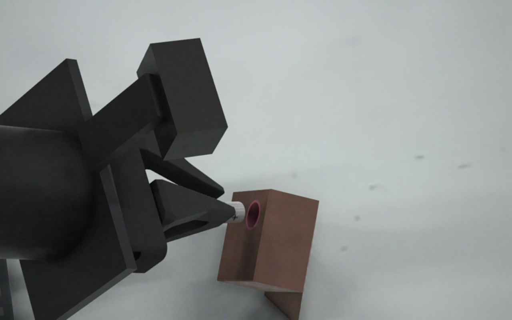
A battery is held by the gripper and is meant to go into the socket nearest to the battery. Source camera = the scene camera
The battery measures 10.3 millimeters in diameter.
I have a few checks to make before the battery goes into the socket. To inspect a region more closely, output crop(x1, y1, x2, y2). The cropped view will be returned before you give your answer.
crop(200, 150, 300, 250)
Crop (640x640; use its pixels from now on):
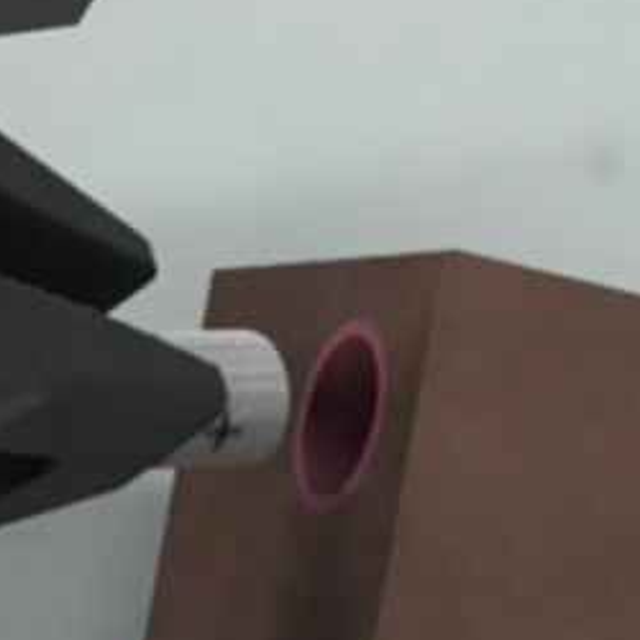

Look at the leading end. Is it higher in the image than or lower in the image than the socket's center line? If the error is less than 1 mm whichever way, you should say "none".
none

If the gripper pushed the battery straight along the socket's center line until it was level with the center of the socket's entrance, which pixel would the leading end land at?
[340, 417]

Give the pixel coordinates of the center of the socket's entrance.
[340, 415]

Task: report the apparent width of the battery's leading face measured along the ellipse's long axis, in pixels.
136 px

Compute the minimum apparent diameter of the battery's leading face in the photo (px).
80 px

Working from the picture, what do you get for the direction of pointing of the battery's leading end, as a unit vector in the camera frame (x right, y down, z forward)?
[0.80, 0.00, 0.60]

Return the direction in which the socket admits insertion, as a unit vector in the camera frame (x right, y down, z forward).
[0.88, 0.22, 0.41]

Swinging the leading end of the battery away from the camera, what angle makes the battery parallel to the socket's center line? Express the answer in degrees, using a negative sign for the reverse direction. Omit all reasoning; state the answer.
-12.8

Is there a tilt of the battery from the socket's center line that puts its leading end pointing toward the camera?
No

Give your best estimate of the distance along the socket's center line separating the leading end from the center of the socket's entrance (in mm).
7 mm

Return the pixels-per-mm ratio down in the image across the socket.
13.2

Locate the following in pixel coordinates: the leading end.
[259, 398]
